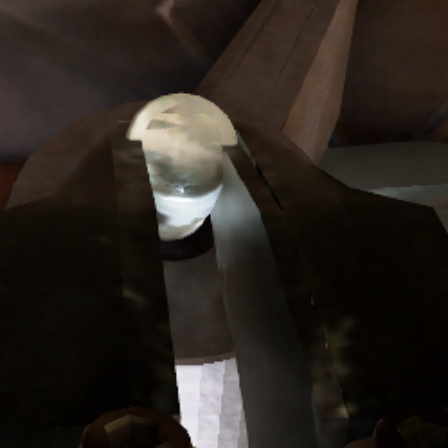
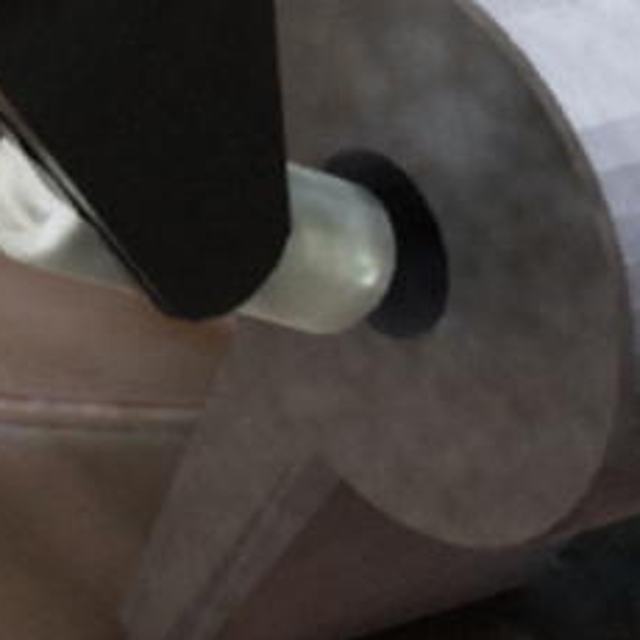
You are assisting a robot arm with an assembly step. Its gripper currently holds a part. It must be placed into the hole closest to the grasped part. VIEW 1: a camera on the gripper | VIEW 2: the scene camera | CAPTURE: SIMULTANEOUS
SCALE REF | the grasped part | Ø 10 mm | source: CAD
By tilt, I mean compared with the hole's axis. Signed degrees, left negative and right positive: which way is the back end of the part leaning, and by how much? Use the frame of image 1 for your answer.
+3°
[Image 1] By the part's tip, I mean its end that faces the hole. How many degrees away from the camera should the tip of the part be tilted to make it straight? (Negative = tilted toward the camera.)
-28°
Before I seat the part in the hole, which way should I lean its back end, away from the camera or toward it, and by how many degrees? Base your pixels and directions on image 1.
Away from the camera, by 28 degrees.
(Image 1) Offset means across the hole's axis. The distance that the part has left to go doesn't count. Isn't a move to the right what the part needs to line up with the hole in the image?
Yes
